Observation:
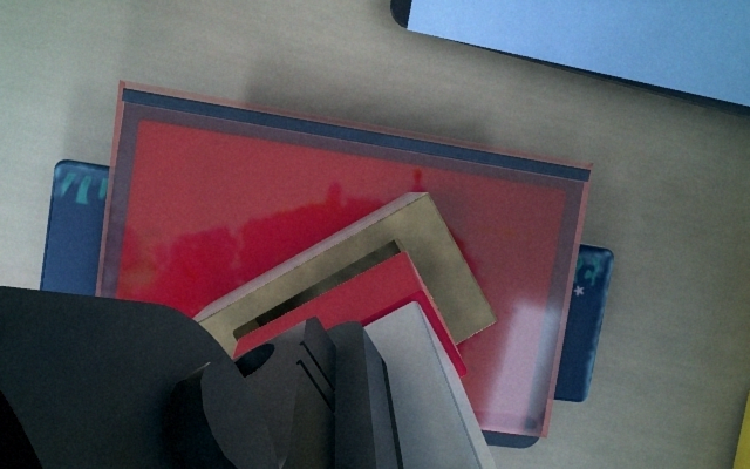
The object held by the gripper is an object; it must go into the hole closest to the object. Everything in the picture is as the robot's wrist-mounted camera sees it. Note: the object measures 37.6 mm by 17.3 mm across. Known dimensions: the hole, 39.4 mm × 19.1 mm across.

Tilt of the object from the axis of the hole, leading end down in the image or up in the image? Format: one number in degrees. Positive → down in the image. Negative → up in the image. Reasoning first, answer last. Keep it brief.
Leading end at (341, 329)
10 mm back along its center line: (342, 353)
If it were straight, that would be at (342, 342)
The difference has a component of 10.9 px down in the image
At about 5.4 px/mm, that's 10.9 / 5.4 = 2.0 mm
Its rear end leans asin(2.0 / 10) = 12° that way, so its leading end points up in the image
Answer: -12
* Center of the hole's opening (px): (338, 323)
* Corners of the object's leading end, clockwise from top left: (236, 338), (405, 248), (444, 320), (282, 404)
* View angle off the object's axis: 26°
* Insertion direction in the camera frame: [-0.07, -0.08, 0.99]
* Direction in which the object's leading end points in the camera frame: [-0.08, -0.28, 0.96]
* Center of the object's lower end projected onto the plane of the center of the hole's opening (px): (341, 324)
